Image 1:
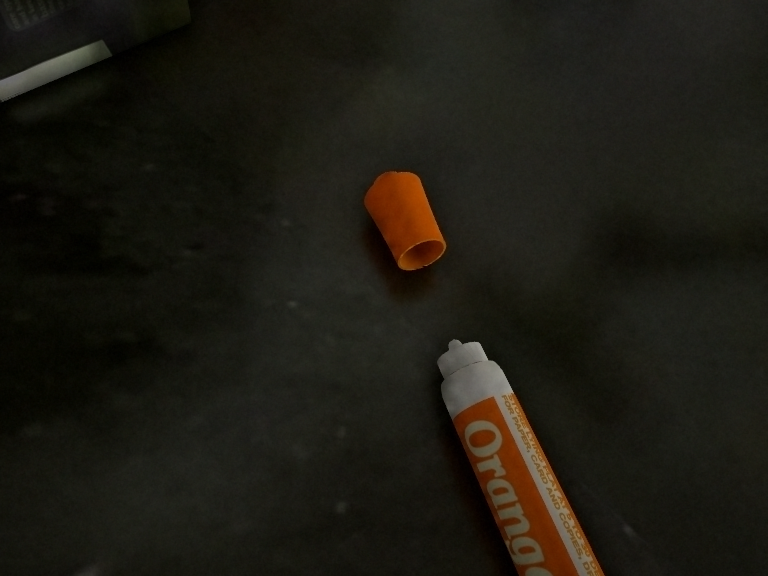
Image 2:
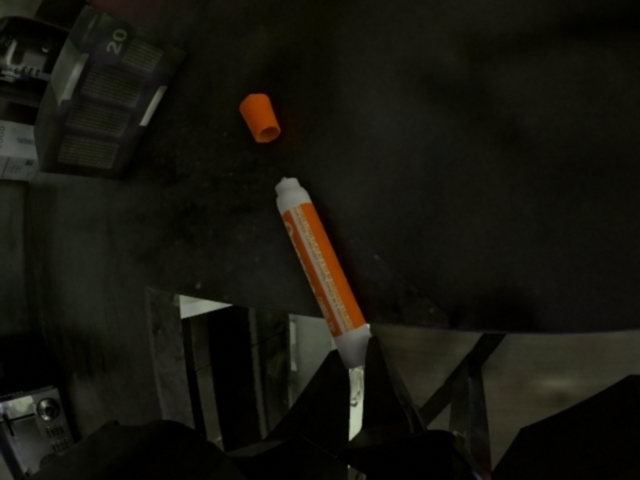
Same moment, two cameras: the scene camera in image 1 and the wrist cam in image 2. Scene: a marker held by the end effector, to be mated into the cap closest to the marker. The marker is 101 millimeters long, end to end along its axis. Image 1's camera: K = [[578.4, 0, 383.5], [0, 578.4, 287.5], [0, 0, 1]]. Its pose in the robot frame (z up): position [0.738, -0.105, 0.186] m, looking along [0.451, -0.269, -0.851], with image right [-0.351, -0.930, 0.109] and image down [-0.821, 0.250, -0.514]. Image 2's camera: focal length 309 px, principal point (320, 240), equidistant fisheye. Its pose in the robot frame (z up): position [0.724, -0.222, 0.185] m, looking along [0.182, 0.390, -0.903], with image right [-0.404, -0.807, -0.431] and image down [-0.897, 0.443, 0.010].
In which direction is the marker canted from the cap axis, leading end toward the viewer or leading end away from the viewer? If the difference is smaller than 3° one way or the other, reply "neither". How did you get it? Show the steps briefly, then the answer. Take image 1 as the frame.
If it were straight, the marker would be seen about 71° from end-on
It's seen about 70° from end-on
Its rear end leans 71 - 70 = 1° toward the viewer, so its leading end points away from the viewer
Answer: neither
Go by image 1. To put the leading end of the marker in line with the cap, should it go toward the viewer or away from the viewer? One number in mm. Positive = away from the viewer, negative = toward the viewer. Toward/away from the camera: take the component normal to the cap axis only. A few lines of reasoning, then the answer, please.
Image 1: leading end at (452, 340), cap at (421, 255)
Image 2: leading end at (283, 177), cap at (267, 134)
Let g be the gap along the axis, d the offset away from image 1's camera, and s the offset to the right in image 1
s ≈ -2.5 mm
In image 1 it looks 23.9 mm out along the axis: 0.88 g + 0.47 d = 23.9
In image 2 it looks -1.6 mm across the axis (right is positive): 0.73 d + 0.69 s = -1.6
Solving: g = 27.1 mm, d = 0.2 mm
Answer: -0.2
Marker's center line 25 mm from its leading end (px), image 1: (493, 428)
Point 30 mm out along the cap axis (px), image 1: (465, 346)
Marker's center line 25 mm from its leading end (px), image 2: (301, 219)
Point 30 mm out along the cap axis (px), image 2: (287, 179)
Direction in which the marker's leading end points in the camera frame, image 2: [-0.40, -0.90, 0.19]
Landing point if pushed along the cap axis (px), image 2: (265, 137)
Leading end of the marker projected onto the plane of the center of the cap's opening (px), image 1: (414, 258)
